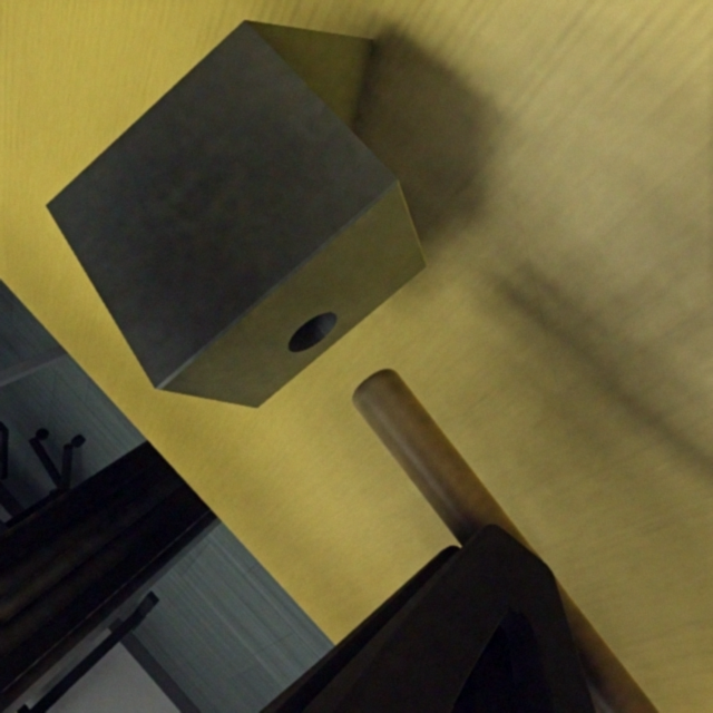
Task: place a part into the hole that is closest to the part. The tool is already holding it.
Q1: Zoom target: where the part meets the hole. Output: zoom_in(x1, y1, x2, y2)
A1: zoom_in(190, 230, 490, 530)
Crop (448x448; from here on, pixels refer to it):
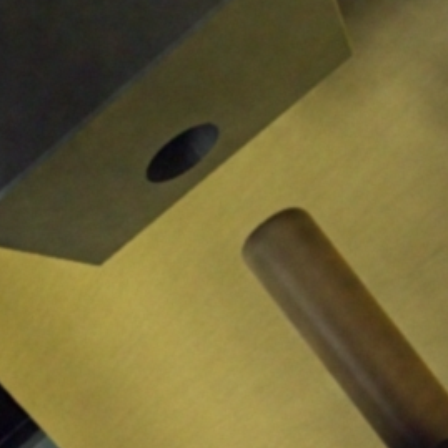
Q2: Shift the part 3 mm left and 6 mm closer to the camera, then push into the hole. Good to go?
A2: Yes. It's already straight, so go ahead.
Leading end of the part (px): (268, 226)
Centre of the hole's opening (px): (183, 153)
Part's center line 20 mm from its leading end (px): (353, 336)
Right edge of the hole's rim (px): (218, 127)
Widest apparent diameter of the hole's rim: 88 px
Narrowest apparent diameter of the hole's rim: 35 px
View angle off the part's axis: 75°
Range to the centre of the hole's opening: 10.7 cm
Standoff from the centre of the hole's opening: 15 mm
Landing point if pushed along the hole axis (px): (210, 153)
